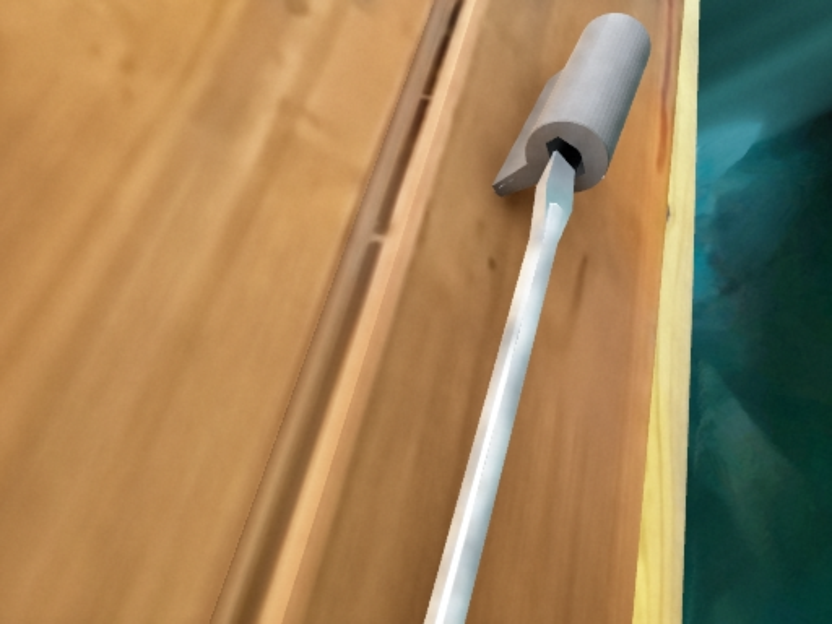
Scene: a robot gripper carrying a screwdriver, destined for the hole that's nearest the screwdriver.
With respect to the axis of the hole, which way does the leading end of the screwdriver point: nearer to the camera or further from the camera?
nearer
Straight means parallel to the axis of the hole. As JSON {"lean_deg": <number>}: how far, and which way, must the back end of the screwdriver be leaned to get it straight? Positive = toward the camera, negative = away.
{"lean_deg": 7}
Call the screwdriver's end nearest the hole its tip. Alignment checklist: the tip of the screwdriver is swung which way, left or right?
left
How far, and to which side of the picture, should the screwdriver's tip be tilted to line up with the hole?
7° to the right
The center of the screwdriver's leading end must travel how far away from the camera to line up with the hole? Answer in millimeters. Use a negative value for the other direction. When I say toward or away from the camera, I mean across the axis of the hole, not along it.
1
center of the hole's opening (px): [565, 158]
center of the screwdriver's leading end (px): [564, 161]
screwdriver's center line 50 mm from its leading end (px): [517, 339]
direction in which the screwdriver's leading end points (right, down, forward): [0.29, -0.80, 0.53]
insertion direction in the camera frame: [0.37, -0.69, 0.62]
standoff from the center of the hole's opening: 2 mm
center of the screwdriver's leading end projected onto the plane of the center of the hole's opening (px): [566, 156]
